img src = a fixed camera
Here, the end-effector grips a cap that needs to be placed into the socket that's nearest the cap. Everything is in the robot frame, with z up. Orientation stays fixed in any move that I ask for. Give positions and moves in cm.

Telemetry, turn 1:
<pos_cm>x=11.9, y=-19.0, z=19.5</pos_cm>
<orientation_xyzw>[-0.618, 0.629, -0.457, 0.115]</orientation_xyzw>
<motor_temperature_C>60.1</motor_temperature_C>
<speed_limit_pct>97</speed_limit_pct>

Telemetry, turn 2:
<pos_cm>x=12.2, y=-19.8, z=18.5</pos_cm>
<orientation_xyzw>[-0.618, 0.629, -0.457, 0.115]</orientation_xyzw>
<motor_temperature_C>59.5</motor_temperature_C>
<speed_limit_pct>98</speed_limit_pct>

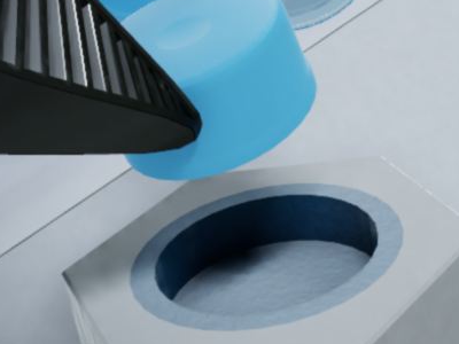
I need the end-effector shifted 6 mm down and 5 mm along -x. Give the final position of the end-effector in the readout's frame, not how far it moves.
x=11.7, y=-19.8, z=17.9
